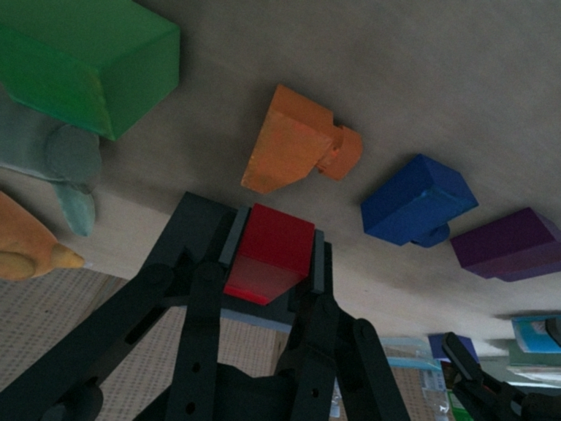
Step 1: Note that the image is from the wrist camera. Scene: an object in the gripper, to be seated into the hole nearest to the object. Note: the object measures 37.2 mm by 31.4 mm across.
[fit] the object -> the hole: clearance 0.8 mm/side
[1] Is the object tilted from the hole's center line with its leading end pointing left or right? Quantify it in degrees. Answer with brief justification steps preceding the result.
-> Leading end at [249, 281]
50 mm back along its center line: [262, 263]
If it were straight, that would be at [269, 260]
The difference has a component of 6.9 px left
At about 1.38 px/mm, that's 6.9 / 1.38 = 5.0 mm
Its tail end leans asin(5.0 / 50) = 6° that way, so its leading end points right
Final answer: Right, 6 degrees

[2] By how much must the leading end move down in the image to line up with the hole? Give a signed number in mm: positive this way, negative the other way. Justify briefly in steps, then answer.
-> Leading end at [249, 281], hole at [251, 281]
Gap along the axis ≈ 2.5 mm
Pushed straight in, it lands at [248, 282]
Its miss has a component of 1.1 px down in the image
Scale that way ≈ 1.14 px/mm
Offset = 1.1 / 1.14 = 1.0 mm
Final answer: -1.0

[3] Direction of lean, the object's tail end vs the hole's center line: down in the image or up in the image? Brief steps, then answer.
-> Leading end at [249, 281]
50 mm back along its center line: [262, 263]
If it were straight, that would be at [269, 260]
The difference has a component of 3.2 px down in the image
At about 1.38 px/mm, that's 3.2 / 1.38 = 2.3 mm
Its tail end leans asin(2.3 / 50) = 3° that way, so its leading end points up in the image
Final answer: Down

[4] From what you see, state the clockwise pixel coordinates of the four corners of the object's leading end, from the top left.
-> [235, 258], [273, 270], [264, 306], [222, 293]

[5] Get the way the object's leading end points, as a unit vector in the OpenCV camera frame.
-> [-0.29, 0.52, 0.80]

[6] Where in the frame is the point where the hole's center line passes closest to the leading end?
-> [252, 280]
